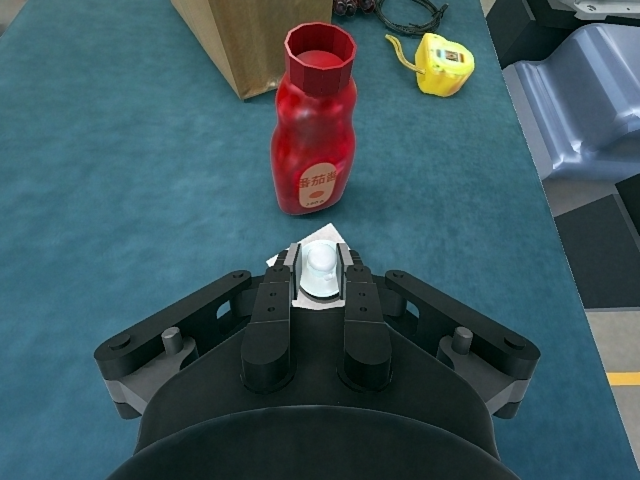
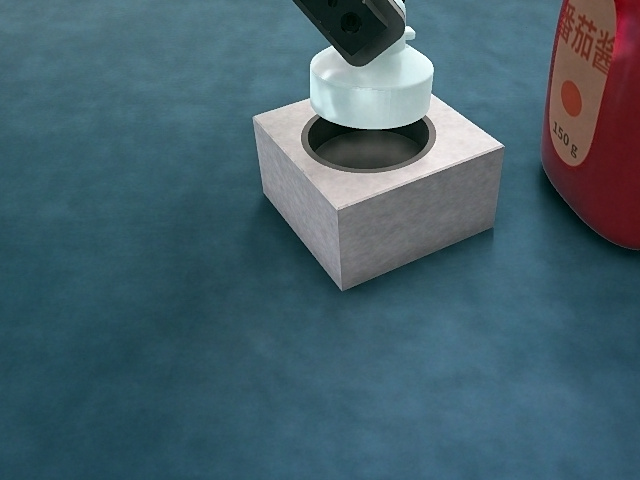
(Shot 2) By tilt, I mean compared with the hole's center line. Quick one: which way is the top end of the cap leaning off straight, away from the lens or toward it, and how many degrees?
Away from the lens, 5.7°

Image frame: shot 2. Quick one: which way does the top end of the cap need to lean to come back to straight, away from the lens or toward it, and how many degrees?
Toward the lens, 5.7°

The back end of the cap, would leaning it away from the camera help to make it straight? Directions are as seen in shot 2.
No

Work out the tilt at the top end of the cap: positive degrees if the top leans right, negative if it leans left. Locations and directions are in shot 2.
+3.8°

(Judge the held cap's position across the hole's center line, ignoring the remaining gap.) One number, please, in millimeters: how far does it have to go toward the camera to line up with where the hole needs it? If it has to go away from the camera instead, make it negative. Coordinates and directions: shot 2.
+2 mm

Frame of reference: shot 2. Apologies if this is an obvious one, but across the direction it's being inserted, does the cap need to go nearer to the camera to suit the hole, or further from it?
nearer

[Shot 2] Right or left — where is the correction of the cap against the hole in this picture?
Left
